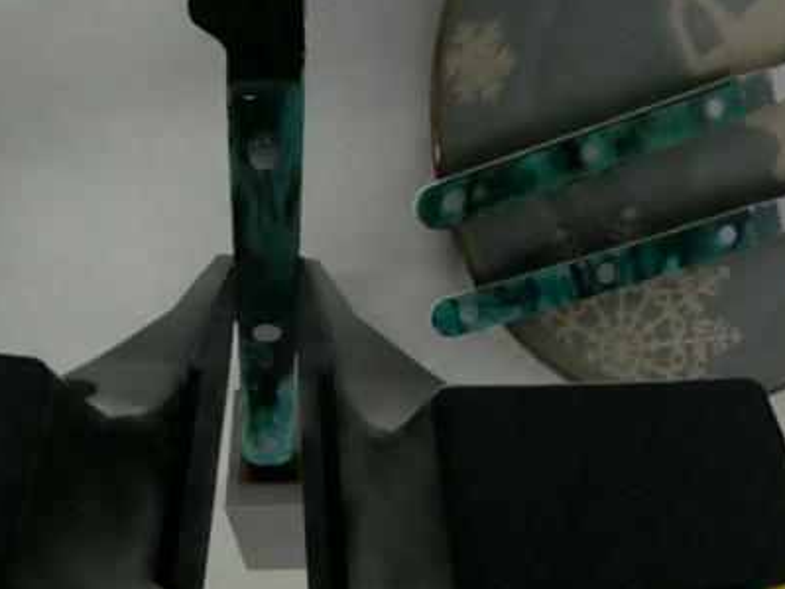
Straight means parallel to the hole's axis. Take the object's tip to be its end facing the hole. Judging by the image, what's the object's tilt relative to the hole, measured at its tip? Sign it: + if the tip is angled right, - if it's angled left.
-6°
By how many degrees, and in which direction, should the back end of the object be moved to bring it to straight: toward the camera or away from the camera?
5°, away from the camera
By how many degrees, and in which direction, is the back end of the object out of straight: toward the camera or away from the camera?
5°, toward the camera
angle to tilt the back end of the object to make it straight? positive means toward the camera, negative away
-5°
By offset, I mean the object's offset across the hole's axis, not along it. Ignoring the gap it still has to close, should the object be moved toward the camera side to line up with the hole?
Yes
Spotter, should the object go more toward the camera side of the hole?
Yes
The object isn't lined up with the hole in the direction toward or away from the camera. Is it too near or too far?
Too far
